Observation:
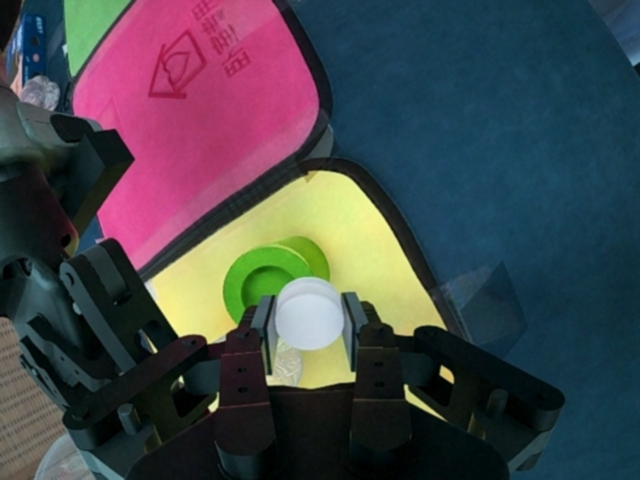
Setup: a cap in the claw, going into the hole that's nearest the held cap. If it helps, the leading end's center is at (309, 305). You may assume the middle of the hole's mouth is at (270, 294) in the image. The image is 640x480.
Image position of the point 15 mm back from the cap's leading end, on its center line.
(309, 322)
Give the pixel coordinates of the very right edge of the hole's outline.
(299, 294)
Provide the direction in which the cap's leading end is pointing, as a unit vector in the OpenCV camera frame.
[-0.05, -0.34, 0.94]
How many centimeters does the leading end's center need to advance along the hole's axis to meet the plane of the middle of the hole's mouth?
Hard to tell from nearly end-on: probably 1.5 to 3.5 cm. A side view would settle it.
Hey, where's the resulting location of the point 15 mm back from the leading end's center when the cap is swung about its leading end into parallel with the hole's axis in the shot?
(311, 314)
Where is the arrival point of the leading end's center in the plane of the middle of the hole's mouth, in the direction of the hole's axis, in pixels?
(305, 293)
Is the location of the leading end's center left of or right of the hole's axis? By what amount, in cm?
Right, 2.0 cm
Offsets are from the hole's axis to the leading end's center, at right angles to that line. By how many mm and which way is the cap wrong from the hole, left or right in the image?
20 mm right
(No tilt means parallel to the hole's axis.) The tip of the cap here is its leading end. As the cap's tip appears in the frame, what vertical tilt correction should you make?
Tip tilted down
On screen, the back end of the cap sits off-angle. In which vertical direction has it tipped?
Down
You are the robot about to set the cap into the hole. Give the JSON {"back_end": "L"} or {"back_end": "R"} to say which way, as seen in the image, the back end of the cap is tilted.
{"back_end": "L"}
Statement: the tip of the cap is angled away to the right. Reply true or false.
true
